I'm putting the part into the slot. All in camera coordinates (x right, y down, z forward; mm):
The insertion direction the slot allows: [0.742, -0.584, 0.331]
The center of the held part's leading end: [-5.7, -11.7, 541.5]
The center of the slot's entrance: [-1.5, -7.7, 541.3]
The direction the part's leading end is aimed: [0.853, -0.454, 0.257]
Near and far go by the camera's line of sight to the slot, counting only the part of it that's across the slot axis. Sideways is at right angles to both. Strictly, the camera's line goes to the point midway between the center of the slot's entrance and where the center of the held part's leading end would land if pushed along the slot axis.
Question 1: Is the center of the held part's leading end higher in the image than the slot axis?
yes

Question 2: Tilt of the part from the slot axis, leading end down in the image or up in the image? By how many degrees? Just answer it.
down, 10°

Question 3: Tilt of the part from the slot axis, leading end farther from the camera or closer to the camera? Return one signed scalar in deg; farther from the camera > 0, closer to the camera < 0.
-4

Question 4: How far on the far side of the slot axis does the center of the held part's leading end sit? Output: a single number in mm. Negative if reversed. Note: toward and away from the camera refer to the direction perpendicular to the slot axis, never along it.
0.5
